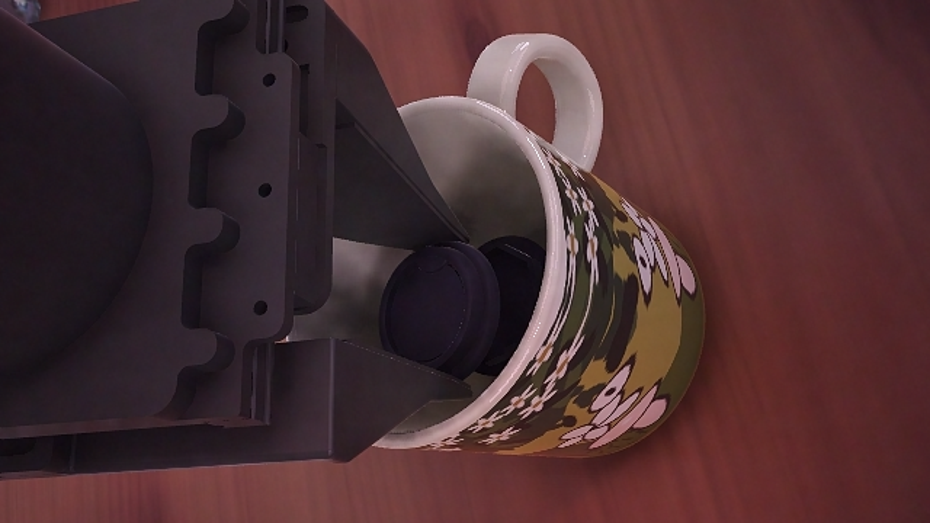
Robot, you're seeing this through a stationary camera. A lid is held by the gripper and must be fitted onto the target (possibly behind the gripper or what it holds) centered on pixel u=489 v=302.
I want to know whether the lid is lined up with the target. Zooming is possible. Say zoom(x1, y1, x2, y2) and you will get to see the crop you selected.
zoom(330, 160, 600, 430)
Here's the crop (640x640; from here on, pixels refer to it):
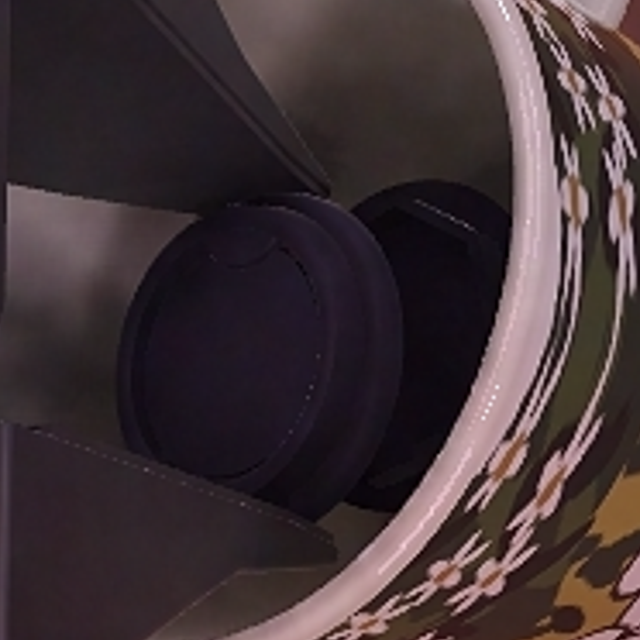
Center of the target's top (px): (378, 336)
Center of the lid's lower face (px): (269, 367)
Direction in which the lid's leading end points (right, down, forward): [0.67, 0.21, 0.72]
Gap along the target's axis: 10.0 mm
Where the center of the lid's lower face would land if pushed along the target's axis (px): (329, 386)
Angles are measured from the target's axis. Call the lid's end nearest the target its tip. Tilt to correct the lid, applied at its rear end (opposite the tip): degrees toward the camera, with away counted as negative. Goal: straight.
3.2°
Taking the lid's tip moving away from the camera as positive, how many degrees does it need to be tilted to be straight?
3.2°
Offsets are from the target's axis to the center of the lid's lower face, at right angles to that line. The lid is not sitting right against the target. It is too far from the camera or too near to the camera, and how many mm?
Too far from the camera, by 4.2 mm.
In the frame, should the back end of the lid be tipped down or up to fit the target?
up
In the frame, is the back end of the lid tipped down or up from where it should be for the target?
down
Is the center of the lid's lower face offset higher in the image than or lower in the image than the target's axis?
Lower
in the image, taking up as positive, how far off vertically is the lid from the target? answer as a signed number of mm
-6.4 mm
